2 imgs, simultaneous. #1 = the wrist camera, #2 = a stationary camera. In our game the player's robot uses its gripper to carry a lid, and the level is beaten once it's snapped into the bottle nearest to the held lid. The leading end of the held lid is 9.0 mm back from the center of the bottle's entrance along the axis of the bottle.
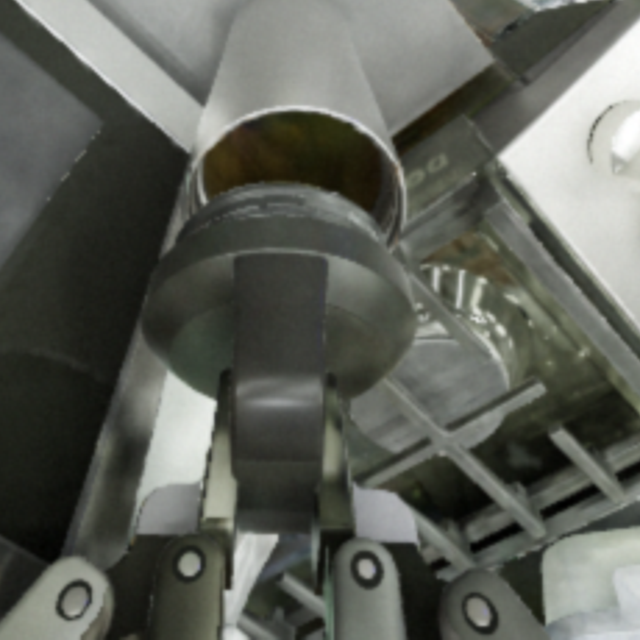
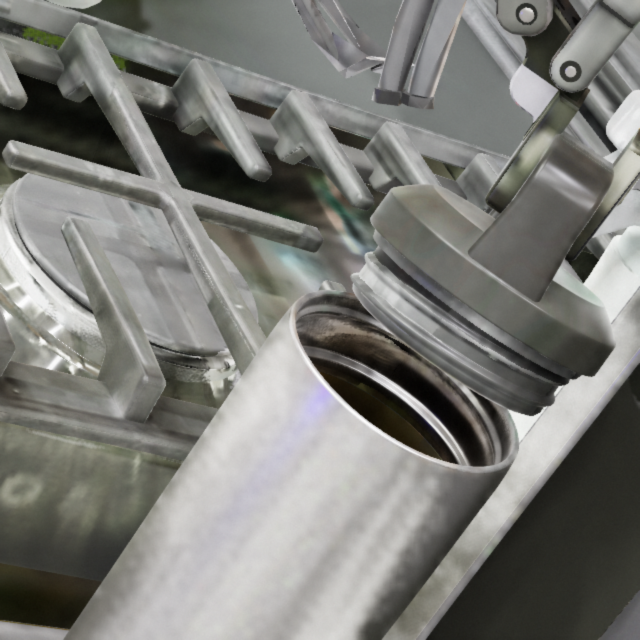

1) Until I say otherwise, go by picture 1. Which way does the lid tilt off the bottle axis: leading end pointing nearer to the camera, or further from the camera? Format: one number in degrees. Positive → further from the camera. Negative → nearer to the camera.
-16
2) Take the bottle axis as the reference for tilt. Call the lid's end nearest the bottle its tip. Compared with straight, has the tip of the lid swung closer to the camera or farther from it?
closer
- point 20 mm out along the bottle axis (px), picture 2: [444, 324]
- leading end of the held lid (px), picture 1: [280, 247]
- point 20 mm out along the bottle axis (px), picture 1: [295, 248]
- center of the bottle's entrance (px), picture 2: [405, 378]
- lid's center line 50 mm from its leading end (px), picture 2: [546, 204]
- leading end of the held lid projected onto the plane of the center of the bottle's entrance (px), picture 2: [424, 377]
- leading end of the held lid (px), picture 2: [441, 353]
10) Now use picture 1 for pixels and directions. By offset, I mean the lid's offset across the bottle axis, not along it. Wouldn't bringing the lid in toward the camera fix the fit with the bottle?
Yes
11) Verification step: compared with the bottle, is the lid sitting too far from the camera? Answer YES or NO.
YES
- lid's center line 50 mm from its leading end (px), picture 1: [277, 417]
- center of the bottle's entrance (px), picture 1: [293, 210]
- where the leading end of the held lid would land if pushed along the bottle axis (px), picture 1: [280, 230]
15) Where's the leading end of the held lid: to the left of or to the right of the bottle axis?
left
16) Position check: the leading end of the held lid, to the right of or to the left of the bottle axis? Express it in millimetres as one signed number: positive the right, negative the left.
-4.6
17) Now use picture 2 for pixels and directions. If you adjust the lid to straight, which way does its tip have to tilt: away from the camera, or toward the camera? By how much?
Away from the camera, 16 degrees
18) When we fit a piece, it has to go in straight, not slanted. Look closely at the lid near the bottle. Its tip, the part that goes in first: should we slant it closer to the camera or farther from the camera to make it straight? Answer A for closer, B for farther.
B
